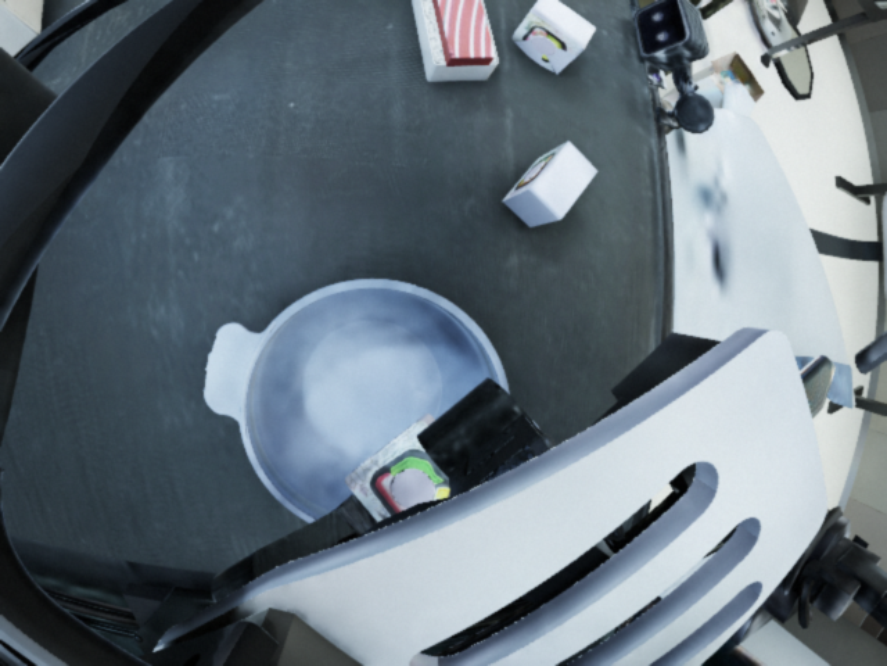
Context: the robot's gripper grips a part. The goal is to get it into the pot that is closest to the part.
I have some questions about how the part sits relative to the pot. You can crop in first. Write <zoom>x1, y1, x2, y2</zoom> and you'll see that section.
<zoom>140, 136, 670, 666</zoom>
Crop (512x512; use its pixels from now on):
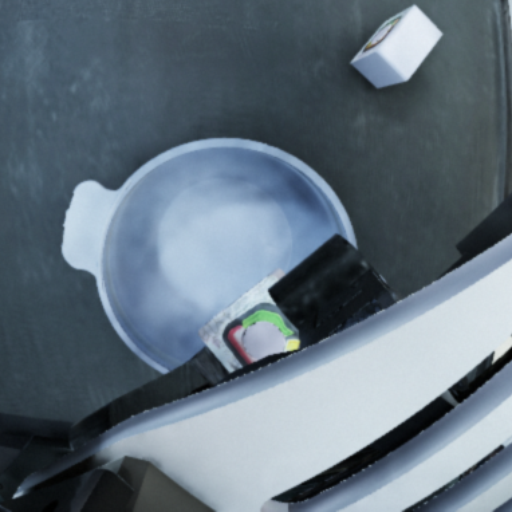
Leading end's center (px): (271, 326)
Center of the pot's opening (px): (228, 278)
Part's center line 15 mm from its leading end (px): (266, 335)
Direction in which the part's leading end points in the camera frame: [0.07, 0.08, 0.99]
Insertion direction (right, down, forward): [-0.20, -0.13, 0.97]
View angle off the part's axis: 17°
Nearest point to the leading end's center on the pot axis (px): (229, 287)
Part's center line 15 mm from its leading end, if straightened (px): (277, 343)
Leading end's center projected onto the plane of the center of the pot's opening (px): (267, 315)
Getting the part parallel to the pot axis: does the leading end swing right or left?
Left
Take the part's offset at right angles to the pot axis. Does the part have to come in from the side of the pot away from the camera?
Yes
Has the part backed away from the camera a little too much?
Yes
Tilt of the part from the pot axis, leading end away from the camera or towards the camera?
Away
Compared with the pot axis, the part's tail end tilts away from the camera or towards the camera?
Towards
